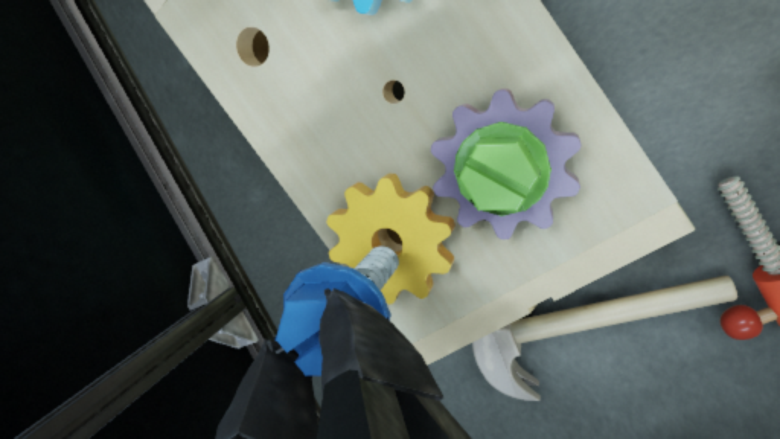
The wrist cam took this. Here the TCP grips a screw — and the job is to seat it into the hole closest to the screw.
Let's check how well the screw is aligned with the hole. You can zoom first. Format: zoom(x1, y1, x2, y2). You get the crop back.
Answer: zoom(300, 190, 460, 350)
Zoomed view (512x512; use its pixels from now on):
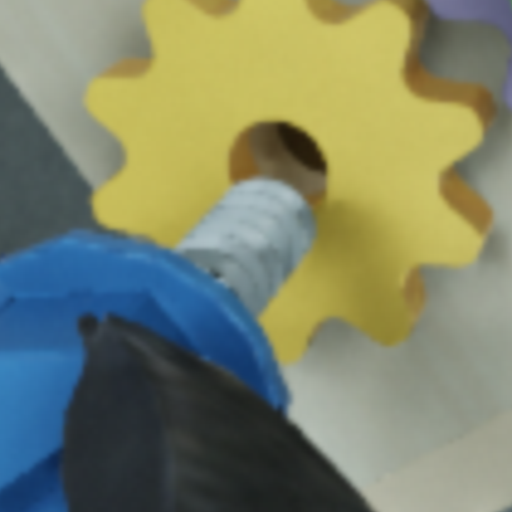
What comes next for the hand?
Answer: Move the screw 5 mm left and 1 mm toward the bottom of the picture. Then guide it straight in.
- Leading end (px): (275, 219)
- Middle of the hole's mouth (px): (276, 170)
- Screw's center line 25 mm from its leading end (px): (198, 312)
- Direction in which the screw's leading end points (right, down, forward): [0.31, -0.31, 0.90]
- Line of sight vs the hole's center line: 28°
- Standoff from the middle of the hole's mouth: 17 mm
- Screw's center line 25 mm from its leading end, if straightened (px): (199, 310)
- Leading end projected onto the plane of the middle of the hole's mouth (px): (317, 170)
